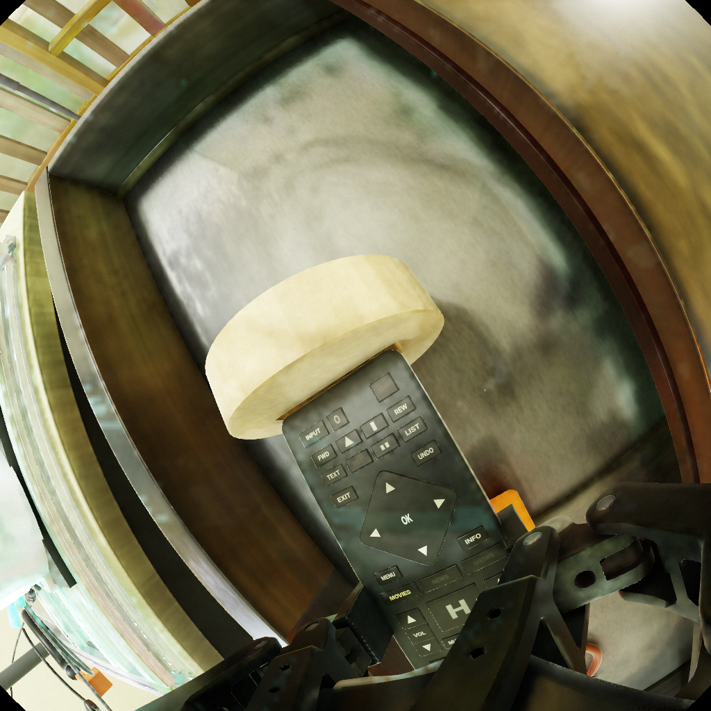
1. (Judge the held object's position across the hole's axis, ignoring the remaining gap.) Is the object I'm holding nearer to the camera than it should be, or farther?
It's nearer than it should be.
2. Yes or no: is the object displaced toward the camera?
Yes
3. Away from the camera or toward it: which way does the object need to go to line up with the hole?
away
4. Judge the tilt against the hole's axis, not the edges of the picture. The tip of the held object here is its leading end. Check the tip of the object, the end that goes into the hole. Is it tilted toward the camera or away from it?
Away from it
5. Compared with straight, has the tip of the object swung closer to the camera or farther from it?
farther
